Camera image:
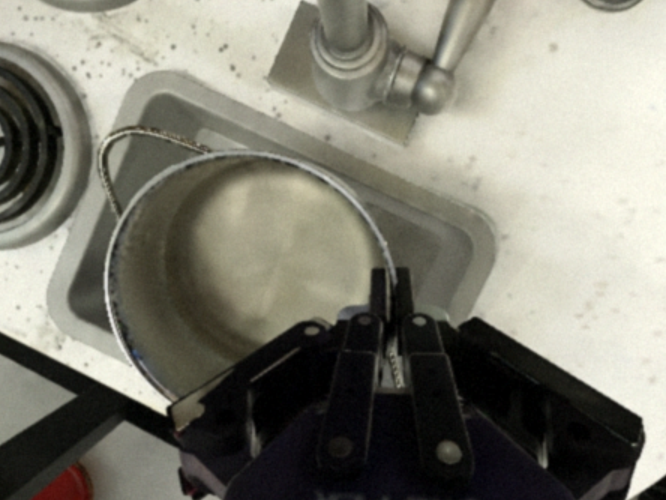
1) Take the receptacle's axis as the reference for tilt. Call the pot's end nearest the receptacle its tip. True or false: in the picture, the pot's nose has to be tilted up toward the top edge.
False

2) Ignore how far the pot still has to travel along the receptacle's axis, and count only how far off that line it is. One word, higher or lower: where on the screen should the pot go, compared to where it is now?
lower

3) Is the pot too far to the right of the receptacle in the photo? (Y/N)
Y
